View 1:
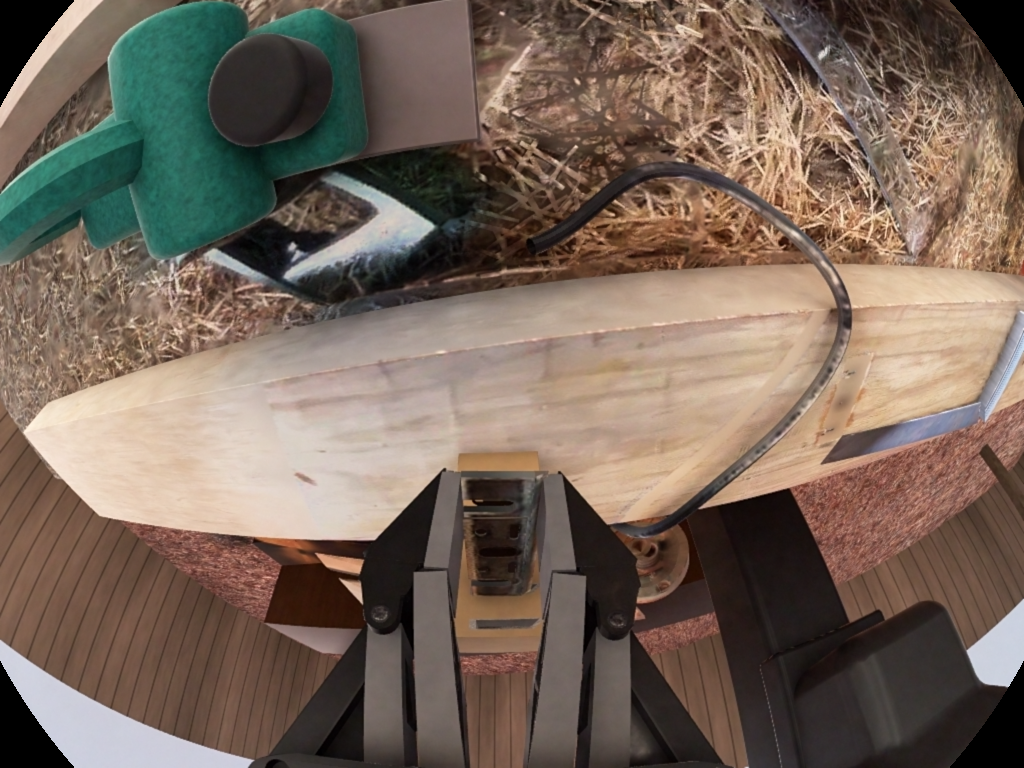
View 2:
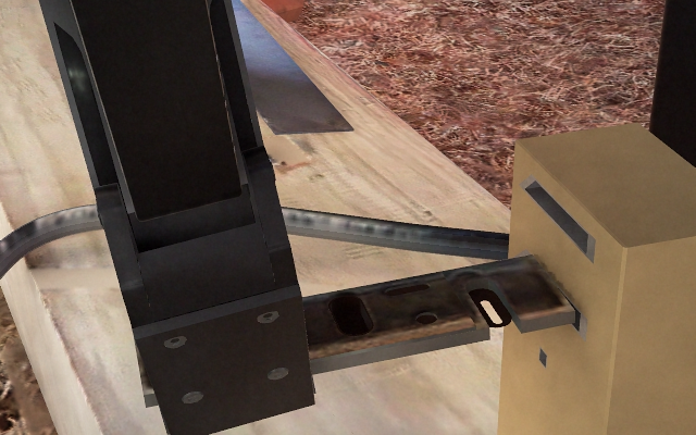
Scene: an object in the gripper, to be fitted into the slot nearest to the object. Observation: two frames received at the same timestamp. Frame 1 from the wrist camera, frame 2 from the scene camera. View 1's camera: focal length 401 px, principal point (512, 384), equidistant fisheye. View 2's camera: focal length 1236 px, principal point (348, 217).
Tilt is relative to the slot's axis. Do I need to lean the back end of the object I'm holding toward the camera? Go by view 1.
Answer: Yes.

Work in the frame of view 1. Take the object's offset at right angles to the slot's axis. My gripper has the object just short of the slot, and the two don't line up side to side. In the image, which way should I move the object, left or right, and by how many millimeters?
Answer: Right, 2.6 mm

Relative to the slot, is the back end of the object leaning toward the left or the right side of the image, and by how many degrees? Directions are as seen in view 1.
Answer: Toward the right side, 3 degrees

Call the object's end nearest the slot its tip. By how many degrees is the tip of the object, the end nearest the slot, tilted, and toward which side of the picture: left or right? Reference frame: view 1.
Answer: 3° to the left

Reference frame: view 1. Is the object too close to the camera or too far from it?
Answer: Too close

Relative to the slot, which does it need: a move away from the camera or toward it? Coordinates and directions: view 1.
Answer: away

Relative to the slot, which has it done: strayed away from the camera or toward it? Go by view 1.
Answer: toward
